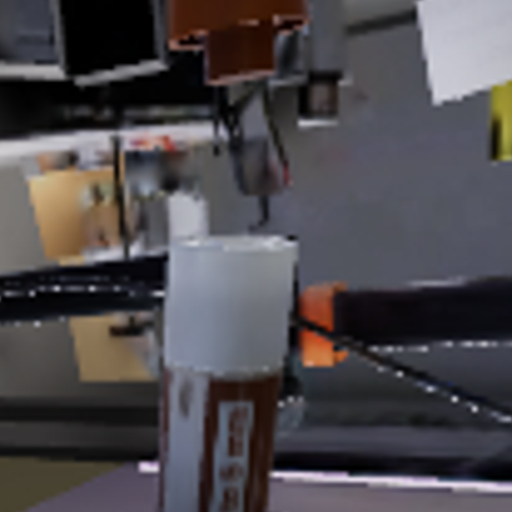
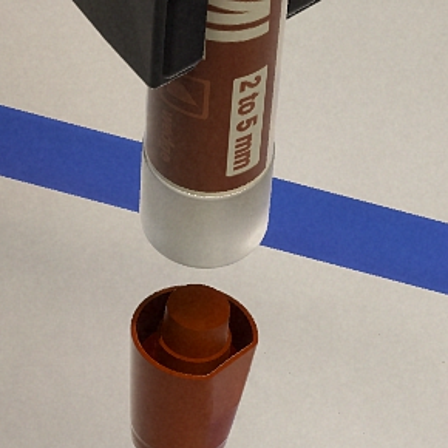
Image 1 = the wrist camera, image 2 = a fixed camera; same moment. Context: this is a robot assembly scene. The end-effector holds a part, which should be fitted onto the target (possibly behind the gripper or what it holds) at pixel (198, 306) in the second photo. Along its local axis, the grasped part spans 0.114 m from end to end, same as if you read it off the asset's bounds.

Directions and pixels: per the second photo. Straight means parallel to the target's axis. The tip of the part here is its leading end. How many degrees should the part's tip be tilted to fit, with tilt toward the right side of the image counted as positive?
-3°

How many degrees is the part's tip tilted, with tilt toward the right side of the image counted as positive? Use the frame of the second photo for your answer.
3°

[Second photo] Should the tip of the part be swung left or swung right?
It should be swung left.

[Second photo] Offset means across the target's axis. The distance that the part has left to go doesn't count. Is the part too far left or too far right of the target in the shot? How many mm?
Left, 1.2 mm

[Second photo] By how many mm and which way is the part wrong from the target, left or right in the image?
1.2 mm left

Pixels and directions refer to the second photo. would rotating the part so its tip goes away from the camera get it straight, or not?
no

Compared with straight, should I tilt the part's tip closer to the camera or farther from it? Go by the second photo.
Closer to the camera.

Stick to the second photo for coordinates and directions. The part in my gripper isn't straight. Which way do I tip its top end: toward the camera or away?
Away from the camera.

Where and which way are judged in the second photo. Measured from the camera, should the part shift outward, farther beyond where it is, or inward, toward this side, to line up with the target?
Outward

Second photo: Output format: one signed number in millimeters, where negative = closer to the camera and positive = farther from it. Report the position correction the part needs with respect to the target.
2.3

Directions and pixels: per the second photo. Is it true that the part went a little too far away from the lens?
No
